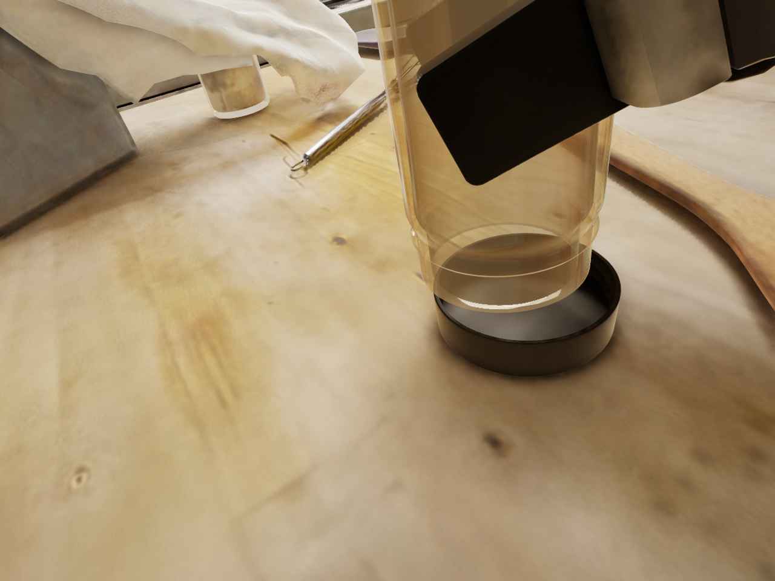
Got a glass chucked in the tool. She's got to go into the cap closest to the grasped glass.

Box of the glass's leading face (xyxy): [420, 220, 590, 313]
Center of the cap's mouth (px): (522, 280)
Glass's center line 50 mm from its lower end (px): (496, 64)
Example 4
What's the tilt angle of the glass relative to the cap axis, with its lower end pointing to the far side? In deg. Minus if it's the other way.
-1
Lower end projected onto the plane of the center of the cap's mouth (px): (502, 277)
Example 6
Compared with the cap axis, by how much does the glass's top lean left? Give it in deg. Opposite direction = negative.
0
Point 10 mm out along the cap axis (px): (522, 250)
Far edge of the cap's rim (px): (520, 234)
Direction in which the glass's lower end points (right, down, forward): [0.17, 0.79, 0.59]
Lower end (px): (501, 260)
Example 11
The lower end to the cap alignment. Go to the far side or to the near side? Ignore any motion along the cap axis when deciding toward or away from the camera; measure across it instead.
Near side
